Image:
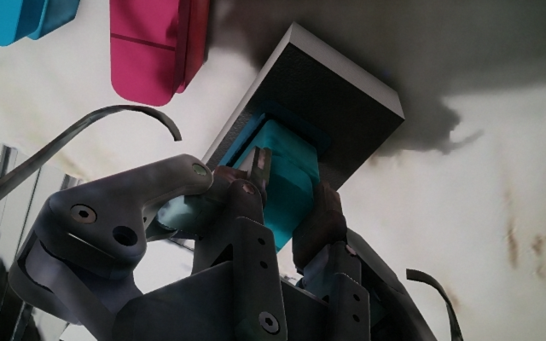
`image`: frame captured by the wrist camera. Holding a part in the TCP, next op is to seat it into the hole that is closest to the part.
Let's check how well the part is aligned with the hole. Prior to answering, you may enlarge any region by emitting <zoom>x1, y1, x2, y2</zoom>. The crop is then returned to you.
<zoom>110, 80, 330, 300</zoom>
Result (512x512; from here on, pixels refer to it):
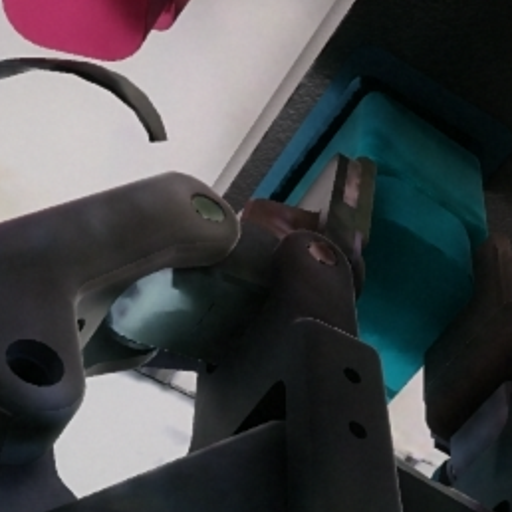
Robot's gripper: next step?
Swing the part's back end 3° to the left and 10° further from the camera, pivoting on its leading end. Twist it 3° anticlockwise, as seen from its back end. Then guide it straight in.
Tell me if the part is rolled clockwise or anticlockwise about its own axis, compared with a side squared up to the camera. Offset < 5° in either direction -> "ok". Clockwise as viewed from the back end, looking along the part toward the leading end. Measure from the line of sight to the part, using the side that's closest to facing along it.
clockwise
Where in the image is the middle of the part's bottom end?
(350, 226)
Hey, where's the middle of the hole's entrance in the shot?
(350, 208)
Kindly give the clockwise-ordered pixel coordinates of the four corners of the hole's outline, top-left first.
(361, 68), (492, 150), (341, 326), (223, 261)
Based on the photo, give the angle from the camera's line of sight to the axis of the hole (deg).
36
